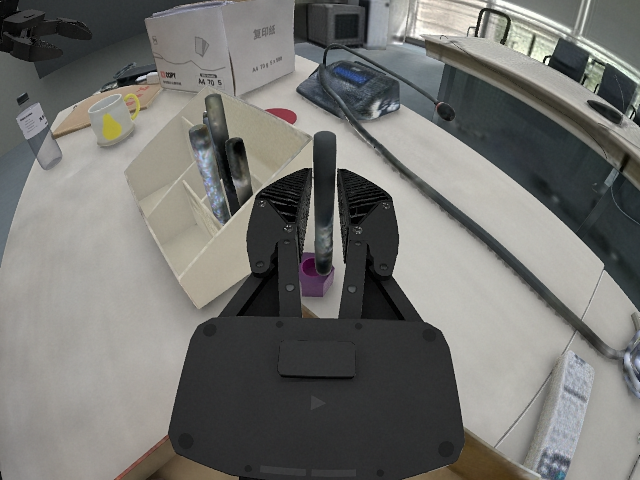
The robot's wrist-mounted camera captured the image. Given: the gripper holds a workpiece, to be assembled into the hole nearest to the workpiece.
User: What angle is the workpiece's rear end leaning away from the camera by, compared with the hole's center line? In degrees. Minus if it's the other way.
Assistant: 0
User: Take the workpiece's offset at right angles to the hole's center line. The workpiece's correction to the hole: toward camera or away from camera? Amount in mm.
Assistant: Away from camera, 4.0 mm.
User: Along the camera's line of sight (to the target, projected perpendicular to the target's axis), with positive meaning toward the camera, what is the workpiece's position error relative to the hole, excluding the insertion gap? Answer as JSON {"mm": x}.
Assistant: {"mm": 4.0}
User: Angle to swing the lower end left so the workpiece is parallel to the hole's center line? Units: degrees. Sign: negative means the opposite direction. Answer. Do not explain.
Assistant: +1
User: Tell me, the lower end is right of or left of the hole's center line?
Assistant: right
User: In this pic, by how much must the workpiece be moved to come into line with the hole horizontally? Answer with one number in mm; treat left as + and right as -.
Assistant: +10.0 mm
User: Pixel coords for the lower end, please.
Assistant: (323, 270)
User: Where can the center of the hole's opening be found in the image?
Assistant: (313, 267)
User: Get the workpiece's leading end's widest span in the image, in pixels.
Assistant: 15
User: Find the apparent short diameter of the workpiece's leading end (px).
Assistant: 12
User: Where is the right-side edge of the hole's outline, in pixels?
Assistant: (324, 267)
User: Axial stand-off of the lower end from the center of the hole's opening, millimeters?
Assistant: 1.2 mm
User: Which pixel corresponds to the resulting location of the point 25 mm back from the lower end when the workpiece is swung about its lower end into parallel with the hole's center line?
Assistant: (324, 254)
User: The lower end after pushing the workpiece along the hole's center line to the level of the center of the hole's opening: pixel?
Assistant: (323, 270)
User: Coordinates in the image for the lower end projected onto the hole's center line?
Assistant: (313, 266)
